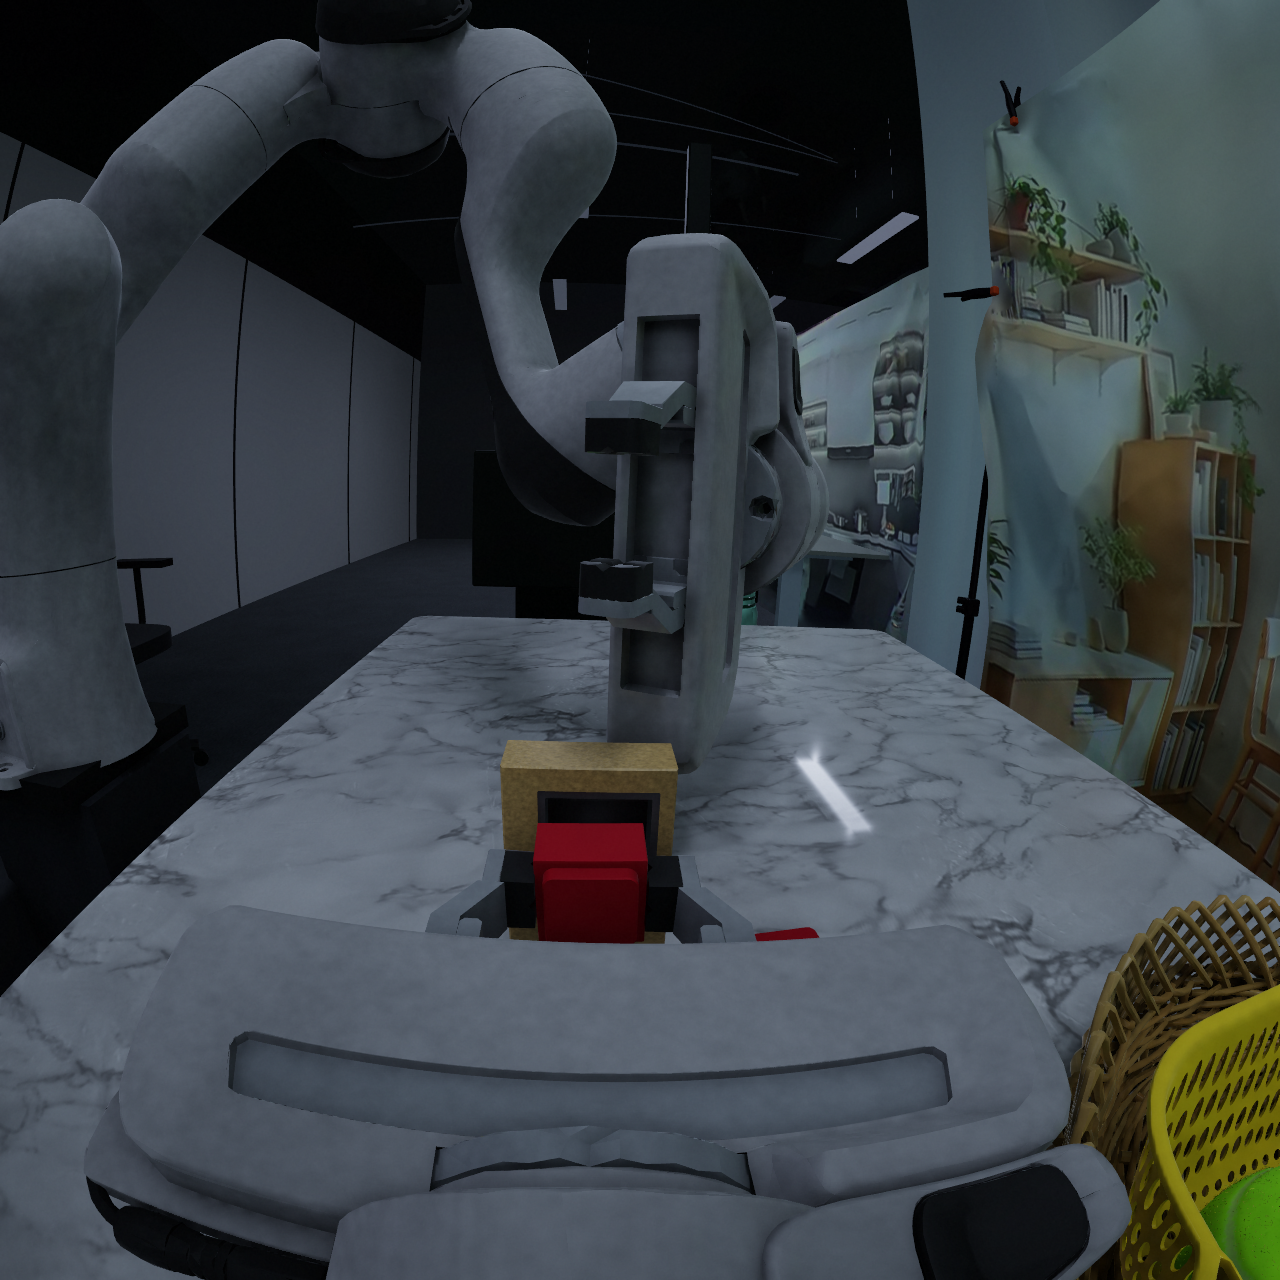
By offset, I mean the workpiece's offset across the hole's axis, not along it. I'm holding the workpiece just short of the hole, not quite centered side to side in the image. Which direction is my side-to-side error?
Leftward.

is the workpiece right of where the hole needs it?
no

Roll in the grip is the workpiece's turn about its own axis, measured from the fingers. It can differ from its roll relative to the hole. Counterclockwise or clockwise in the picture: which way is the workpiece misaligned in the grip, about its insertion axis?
counterclockwise

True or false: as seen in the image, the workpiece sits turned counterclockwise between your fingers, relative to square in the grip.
True

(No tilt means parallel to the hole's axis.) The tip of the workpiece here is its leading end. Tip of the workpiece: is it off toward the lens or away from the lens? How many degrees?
Toward the lens, 4.0°

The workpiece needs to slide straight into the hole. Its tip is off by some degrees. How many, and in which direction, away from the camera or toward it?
4.0 degrees, toward the camera.

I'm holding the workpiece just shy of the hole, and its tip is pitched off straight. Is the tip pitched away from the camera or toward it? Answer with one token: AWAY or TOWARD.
TOWARD
